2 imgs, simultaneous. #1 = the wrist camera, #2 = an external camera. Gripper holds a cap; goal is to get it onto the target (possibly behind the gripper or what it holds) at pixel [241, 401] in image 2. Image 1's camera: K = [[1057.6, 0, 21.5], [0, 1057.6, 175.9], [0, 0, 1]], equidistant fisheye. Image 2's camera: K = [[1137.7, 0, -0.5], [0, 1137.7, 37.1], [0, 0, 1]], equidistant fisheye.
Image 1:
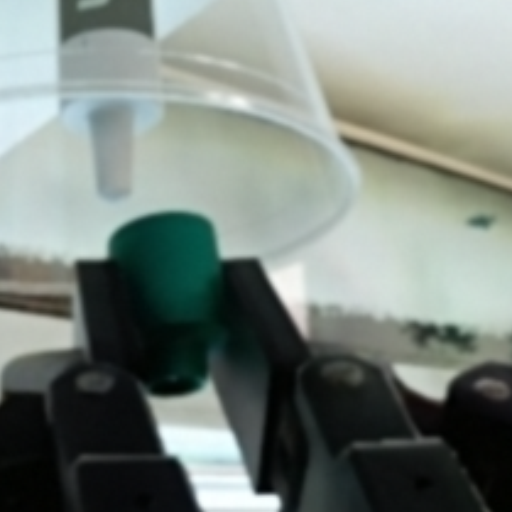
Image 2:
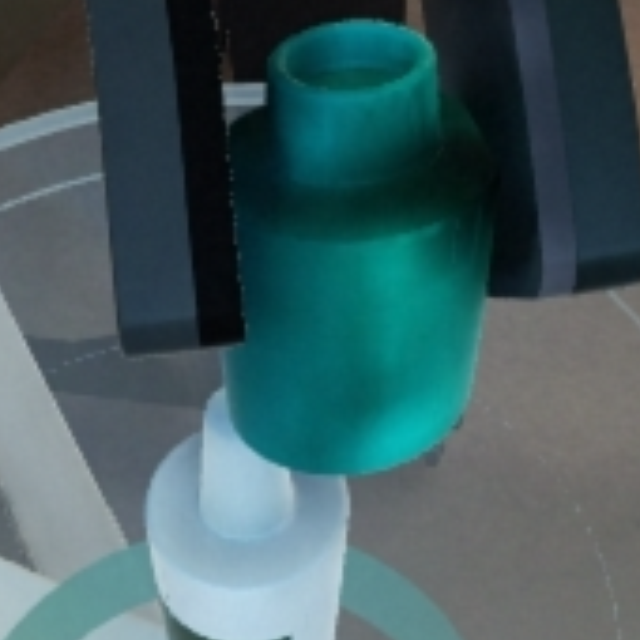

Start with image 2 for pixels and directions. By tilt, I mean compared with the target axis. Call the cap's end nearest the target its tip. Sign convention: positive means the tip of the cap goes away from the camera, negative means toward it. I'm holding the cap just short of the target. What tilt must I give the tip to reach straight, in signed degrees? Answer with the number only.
11
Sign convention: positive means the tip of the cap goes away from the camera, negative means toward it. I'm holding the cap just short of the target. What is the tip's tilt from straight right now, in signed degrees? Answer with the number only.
-11
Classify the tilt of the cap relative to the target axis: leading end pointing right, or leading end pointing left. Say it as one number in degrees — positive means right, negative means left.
0
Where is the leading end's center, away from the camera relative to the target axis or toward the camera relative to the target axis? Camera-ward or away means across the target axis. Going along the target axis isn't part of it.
toward
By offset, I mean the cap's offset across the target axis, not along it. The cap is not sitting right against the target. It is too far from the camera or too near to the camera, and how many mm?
Too near to the camera, by 2.5 mm.
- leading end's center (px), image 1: [160, 235]
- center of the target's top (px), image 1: [114, 201]
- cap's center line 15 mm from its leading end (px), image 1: [168, 316]
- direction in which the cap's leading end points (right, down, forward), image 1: [-0.02, -0.84, 0.55]
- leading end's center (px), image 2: [350, 391]
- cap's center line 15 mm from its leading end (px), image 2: [352, 223]
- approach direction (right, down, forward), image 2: [0.19, 0.79, 0.58]
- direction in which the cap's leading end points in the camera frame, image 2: [0.17, 0.89, 0.42]
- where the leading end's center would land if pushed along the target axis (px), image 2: [347, 426]
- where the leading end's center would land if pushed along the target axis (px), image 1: [158, 209]
